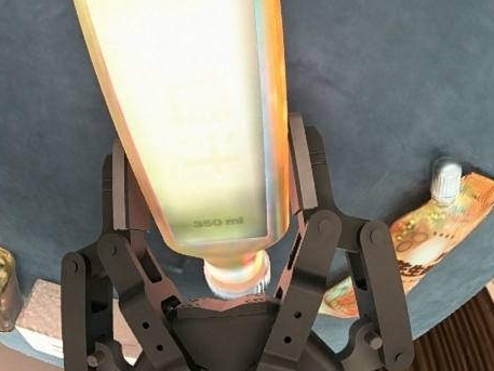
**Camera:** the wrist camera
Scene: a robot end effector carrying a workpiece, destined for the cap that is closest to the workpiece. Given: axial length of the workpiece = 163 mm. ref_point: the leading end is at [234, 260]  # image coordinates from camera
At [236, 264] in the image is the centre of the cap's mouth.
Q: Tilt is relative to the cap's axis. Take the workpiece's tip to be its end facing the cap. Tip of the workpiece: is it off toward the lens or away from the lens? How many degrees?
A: Away from the lens, 3°
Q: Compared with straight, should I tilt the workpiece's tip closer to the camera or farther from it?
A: Closer to the camera.
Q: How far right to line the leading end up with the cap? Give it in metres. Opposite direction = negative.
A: 0.000
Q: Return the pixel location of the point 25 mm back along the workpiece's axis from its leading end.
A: [229, 234]
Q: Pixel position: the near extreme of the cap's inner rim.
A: [241, 289]
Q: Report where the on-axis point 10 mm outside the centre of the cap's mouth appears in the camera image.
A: [234, 254]
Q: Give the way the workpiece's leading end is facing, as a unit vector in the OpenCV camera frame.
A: [0.13, 0.76, 0.63]
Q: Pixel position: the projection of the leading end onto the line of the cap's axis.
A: [235, 260]
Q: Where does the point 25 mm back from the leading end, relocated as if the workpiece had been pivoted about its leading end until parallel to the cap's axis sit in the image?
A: [229, 233]
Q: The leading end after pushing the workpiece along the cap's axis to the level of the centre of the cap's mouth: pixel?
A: [235, 264]
